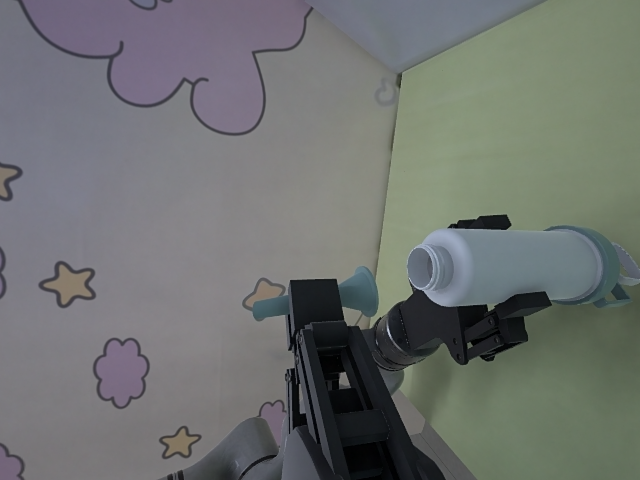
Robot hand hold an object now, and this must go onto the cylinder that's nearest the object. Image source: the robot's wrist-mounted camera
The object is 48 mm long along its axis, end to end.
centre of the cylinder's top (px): [419, 267]
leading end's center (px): [366, 291]
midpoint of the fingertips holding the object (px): [308, 286]
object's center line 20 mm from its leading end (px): [321, 298]
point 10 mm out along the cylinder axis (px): [403, 267]
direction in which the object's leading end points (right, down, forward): [0.95, -0.10, 0.31]
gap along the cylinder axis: 41.7 mm
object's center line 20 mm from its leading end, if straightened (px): [322, 292]
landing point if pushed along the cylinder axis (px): [445, 288]
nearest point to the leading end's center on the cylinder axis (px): [347, 267]

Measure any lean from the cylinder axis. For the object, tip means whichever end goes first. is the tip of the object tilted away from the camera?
no

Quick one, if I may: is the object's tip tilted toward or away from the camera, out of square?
Toward

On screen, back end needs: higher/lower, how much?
Higher, 7°

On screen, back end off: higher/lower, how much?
Lower, 7°

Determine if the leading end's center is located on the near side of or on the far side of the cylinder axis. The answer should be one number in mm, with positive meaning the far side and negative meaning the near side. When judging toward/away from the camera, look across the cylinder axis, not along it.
-18.6

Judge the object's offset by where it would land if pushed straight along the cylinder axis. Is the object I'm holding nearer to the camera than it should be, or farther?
It's nearer than it should be.
